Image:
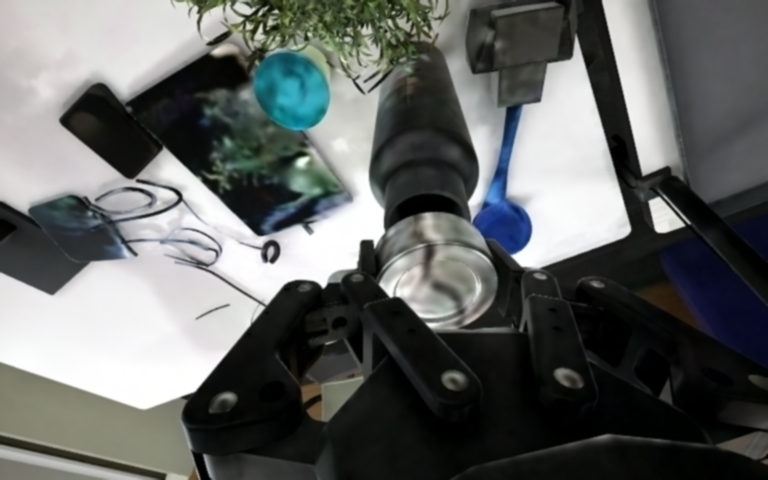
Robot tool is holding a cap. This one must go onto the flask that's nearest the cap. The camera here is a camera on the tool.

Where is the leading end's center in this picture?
(428,260)
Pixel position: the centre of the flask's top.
(426,225)
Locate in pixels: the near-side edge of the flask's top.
(423,188)
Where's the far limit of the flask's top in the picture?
(429,255)
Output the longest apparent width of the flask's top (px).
88 px
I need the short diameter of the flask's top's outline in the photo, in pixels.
66 px
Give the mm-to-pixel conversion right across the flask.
1.8
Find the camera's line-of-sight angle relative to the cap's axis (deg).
40°
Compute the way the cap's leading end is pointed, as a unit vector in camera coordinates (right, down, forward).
[-0.05, -0.58, 0.81]
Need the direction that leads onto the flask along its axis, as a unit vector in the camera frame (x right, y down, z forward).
[0.04, -0.69, 0.73]
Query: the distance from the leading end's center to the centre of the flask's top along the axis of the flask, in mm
26.8 mm
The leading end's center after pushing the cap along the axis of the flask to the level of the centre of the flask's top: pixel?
(425,224)
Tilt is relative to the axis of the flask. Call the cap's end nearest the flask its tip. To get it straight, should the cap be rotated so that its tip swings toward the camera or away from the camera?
Toward the camera
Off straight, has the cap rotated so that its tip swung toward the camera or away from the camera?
Away from the camera
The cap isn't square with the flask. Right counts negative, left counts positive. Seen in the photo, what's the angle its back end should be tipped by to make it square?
6°
